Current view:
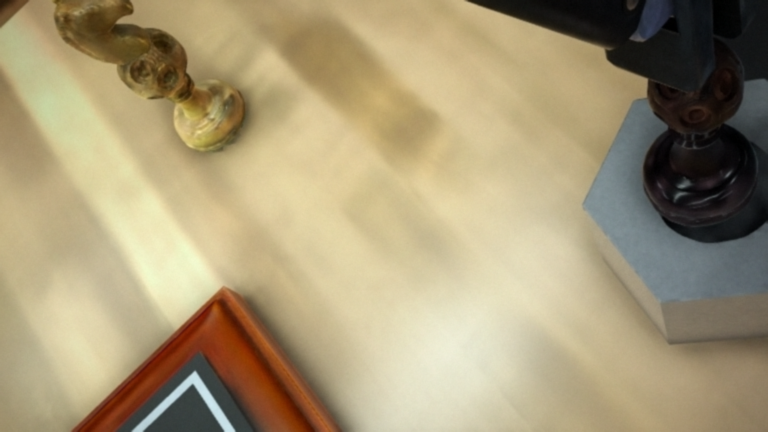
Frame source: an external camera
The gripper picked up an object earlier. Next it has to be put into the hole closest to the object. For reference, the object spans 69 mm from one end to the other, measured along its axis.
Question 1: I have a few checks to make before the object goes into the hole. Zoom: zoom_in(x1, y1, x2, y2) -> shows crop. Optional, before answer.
zoom_in(478, 10, 768, 300)
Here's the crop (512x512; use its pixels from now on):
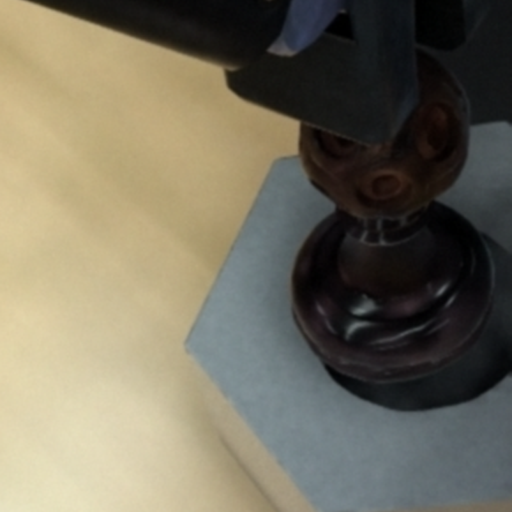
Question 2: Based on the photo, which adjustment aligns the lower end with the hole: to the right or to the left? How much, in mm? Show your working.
Lower end at [391, 302], hole at [416, 312]
Gap along the axis ≈ 1.9 mm
Pushed straight in, it lands at [391, 307]
Its miss has a component of 25.2 px to the left
Scale that way ≈ 7.13 px/mm
Offset = 25.2 / 7.13 = 3.5 mm
Answer: Right, 3.5 mm
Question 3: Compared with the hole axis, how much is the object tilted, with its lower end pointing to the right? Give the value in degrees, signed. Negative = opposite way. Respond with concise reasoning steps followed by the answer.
Lower end at [391, 302]
30 mm back along its center line: [381, 190]
If it were straight, that would be at [387, 215]
The difference has a component of 6.0 px to the left
At about 8.05 px/mm, that's 6.0 / 8.05 = 0.7 mm
Its top leans asin(0.7 / 30) = 1° that way, so its lower end points to the right
Answer: 1
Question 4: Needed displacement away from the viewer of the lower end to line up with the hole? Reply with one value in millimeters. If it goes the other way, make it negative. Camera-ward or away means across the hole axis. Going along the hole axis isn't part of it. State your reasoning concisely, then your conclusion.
Lower end at [391, 302], hole at [416, 312]
Gap along the axis ≈ 1.9 mm
Pushed straight in, it lands at [391, 307]
Its miss has a component of 5.6 px away from the viewer
Scale that way ≈ 6.15 px/mm
Offset = 5.6 / 6.15 = 0.9 mm
Answer: -0.9
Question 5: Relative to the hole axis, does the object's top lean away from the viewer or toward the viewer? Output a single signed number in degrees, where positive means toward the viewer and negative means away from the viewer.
-7
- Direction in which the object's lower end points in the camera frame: [0.35, 0.46, 0.81]
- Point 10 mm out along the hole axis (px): [416, 285]
